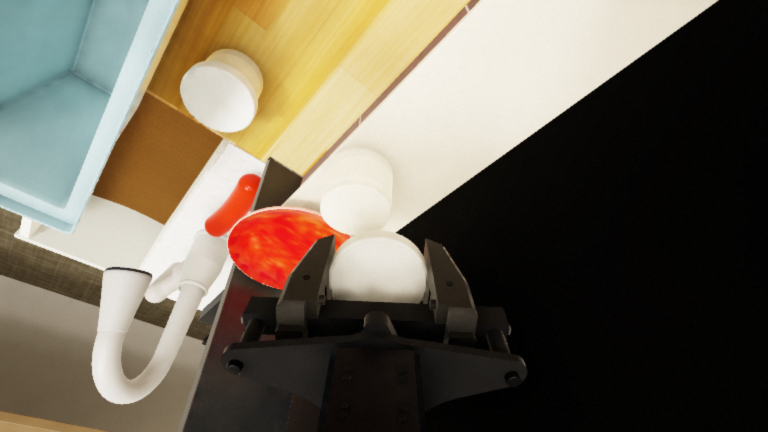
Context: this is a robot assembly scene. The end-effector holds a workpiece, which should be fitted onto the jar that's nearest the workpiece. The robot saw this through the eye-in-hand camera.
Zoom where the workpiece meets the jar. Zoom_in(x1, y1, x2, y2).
zoom_in(300, 140, 500, 340)
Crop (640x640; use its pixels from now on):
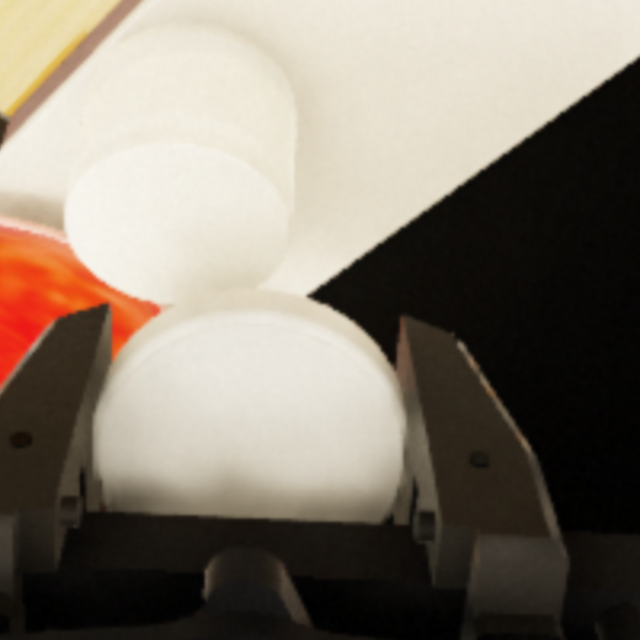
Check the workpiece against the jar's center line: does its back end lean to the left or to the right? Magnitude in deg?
1° left
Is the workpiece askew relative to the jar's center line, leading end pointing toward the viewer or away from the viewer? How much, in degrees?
23° away
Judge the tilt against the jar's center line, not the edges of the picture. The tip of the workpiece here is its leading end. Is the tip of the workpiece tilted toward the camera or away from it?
away
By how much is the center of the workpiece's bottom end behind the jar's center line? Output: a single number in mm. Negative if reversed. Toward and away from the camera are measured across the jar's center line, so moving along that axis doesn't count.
-3.6
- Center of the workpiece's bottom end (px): (251,427)
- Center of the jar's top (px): (177,231)
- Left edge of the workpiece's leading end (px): (97,414)
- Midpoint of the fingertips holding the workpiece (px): (253,375)
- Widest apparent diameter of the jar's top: 226 px
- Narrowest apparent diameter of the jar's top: 158 px
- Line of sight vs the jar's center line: 45°
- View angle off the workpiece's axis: 31°
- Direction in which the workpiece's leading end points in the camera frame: [0.01, -0.38, 0.93]
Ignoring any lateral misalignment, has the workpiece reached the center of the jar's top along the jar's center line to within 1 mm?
No
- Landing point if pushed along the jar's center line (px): (261,223)
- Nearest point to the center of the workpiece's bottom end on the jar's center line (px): (153,433)
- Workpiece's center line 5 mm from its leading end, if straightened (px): (250,455)
